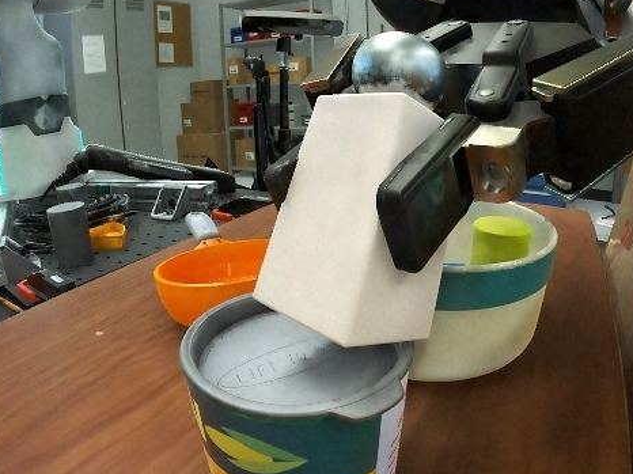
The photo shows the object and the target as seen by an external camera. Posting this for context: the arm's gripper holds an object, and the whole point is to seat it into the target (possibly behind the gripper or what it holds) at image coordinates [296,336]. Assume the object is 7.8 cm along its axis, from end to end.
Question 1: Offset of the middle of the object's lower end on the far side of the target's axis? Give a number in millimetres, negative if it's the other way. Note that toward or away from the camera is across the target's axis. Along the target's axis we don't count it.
-6
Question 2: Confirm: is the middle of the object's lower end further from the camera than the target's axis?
No
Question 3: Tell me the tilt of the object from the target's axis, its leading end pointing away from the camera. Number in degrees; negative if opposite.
-16.3
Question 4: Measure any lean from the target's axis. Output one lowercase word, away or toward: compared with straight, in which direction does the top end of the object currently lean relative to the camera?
away
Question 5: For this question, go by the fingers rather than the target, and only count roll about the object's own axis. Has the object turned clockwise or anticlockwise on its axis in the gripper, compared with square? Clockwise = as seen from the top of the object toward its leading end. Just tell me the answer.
Clockwise
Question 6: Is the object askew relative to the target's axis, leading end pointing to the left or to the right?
Left
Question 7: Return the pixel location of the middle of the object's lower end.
[341, 321]
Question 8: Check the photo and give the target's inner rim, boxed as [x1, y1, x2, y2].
[191, 290, 401, 405]
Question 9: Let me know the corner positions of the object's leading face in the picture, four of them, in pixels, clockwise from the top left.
[249, 298], [339, 302], [429, 341], [343, 350]
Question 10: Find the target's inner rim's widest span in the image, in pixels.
210
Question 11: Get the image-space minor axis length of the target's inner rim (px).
115
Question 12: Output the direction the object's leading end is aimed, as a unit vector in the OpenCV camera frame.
[-0.24, 0.97, 0.04]
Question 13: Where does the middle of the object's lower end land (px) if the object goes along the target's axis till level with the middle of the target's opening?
[340, 346]
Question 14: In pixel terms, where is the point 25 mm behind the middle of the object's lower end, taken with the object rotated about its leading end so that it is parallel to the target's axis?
[340, 231]
